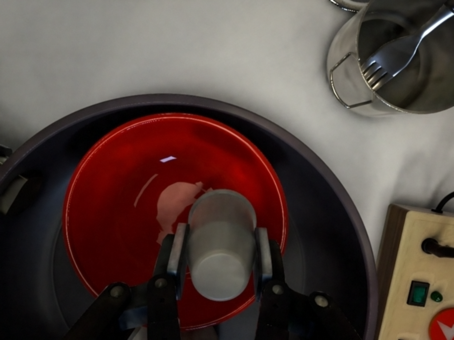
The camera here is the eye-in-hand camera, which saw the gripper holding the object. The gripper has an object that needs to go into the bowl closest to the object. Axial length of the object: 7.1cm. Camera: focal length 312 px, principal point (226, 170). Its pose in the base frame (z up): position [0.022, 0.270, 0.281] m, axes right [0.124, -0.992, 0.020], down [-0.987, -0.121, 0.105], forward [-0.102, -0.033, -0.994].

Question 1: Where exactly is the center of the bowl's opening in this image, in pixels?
(176, 226)

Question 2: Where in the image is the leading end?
(222, 220)

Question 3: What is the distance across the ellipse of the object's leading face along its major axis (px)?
67

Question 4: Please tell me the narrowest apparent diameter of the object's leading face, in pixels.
62

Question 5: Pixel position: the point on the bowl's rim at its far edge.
(151, 324)

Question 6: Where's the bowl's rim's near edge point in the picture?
(201, 122)

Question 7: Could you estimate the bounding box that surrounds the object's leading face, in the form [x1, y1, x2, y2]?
[188, 188, 255, 251]

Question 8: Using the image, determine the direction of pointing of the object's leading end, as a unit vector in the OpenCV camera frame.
[0.00, -0.22, 0.98]

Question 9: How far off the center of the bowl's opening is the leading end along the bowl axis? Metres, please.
0.0093 m

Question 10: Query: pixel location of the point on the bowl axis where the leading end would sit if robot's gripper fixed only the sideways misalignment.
(174, 230)

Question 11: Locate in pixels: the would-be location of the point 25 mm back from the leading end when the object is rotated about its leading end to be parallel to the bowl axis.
(222, 231)

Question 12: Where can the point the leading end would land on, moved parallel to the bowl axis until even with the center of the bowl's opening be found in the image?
(222, 217)

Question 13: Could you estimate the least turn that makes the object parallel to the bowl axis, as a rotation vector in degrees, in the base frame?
[0, 7, 0]

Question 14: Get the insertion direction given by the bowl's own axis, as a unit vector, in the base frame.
[0.00, 0.00, -1.00]

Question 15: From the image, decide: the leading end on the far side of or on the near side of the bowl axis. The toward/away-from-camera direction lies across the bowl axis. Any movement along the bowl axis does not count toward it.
Near side

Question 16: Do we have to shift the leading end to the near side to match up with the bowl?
No

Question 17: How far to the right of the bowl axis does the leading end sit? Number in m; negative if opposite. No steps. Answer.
0.0306

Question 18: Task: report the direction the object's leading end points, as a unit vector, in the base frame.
[0.12, -0.01, -0.99]

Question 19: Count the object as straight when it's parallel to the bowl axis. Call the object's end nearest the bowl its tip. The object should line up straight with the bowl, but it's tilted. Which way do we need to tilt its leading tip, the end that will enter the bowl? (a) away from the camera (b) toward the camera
a

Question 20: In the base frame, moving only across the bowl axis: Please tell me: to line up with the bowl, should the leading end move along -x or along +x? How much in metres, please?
0.0108 m -x
